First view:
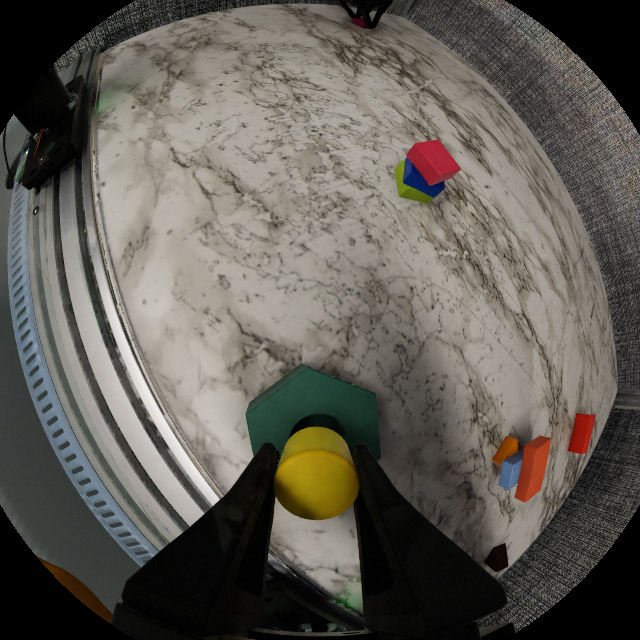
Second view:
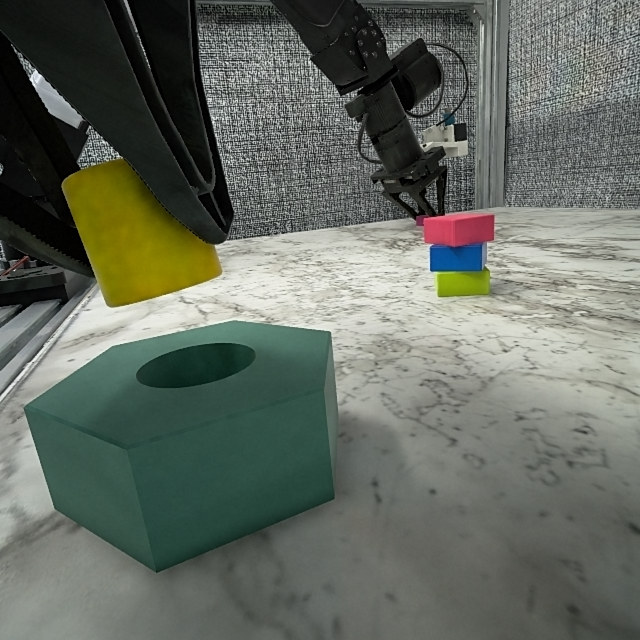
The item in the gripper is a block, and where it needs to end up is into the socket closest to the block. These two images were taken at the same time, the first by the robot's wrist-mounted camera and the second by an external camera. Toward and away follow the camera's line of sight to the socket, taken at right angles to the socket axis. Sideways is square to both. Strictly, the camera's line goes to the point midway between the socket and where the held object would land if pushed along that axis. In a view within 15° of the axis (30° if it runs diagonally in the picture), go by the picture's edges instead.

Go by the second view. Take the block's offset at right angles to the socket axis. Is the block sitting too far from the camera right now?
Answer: Yes

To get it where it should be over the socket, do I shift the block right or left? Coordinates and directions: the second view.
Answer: right

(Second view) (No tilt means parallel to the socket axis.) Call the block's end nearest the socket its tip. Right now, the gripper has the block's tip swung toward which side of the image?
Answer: Right

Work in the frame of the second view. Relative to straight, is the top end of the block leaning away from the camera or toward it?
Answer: It leans 7.0 degrees away from the camera.

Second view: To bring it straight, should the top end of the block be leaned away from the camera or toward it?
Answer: Lean it 7.0 degrees toward the camera.
